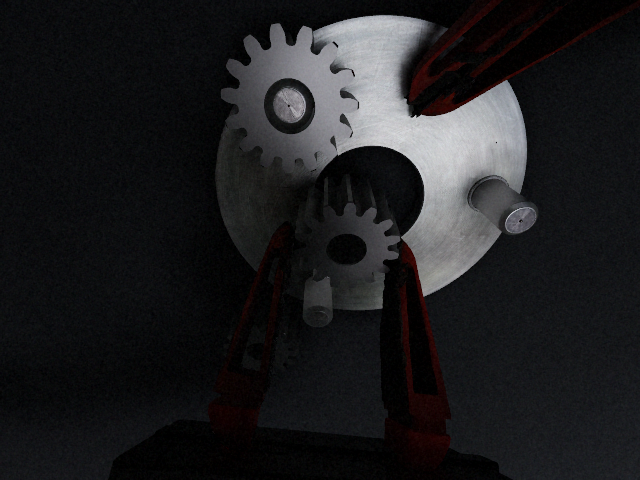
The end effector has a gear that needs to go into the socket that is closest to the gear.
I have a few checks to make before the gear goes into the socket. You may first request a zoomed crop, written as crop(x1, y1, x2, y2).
crop(200, 60, 490, 350)
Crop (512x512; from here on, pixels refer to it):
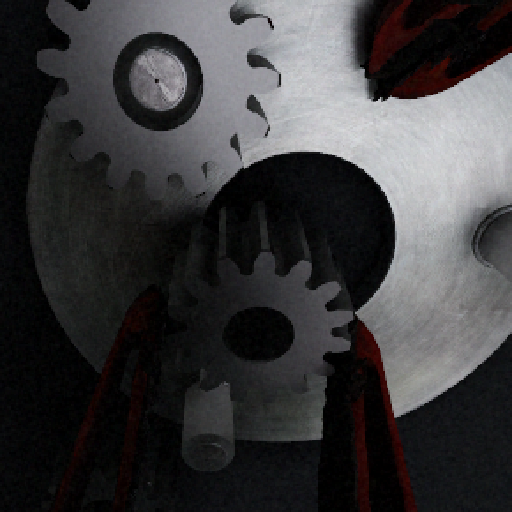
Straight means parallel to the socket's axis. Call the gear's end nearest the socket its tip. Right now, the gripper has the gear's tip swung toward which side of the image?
Right
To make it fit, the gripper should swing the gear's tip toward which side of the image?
Left
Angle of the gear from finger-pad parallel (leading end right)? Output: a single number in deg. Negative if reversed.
0
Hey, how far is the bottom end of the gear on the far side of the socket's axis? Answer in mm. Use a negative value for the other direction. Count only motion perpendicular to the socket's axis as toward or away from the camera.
3
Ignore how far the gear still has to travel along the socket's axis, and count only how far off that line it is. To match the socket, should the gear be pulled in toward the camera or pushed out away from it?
Pulled in
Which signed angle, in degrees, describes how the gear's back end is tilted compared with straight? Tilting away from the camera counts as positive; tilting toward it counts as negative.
+3°
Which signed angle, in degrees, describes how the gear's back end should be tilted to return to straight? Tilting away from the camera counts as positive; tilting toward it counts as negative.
-3°
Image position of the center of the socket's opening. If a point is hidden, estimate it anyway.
(295, 252)
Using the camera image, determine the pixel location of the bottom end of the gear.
(253, 277)
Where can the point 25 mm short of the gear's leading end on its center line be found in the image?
(258, 335)
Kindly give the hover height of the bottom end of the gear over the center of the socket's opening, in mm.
3 mm
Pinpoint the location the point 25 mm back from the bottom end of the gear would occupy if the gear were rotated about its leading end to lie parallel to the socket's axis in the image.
(261, 329)
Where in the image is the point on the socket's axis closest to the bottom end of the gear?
(296, 257)
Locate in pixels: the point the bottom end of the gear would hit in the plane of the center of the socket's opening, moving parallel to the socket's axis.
(253, 272)
